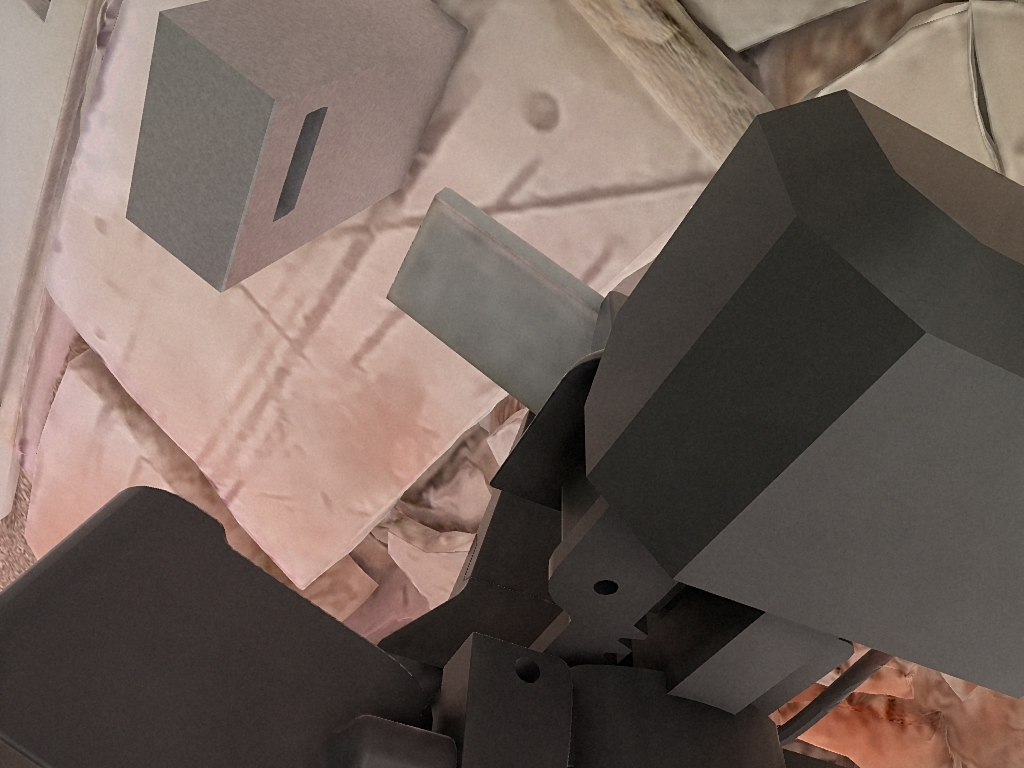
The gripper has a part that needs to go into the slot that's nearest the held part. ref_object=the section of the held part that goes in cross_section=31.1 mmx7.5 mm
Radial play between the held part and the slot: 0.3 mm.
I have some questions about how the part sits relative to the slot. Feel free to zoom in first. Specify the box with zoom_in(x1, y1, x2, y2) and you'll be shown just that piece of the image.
zoom_in(280, 10, 740, 470)
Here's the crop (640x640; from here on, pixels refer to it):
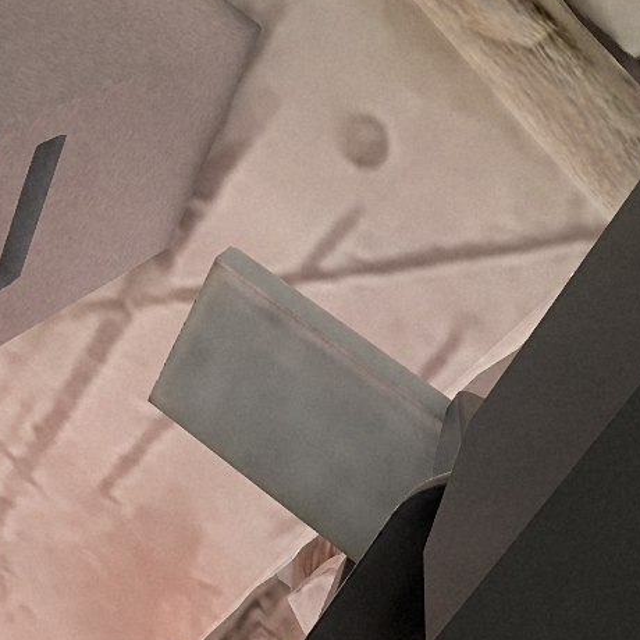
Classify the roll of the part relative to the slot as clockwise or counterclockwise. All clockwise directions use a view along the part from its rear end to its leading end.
Clockwise
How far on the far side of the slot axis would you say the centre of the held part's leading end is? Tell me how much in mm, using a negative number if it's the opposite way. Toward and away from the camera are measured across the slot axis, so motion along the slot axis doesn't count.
-2.4
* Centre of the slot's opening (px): x=26, y=217
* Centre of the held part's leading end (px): x=187, y=323
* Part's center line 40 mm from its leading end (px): x=385, y=469
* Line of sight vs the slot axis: 66°
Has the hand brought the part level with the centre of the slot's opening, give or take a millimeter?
No
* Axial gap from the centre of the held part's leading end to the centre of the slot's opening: 33.5 mm
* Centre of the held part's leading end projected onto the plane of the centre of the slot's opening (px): x=29, y=202
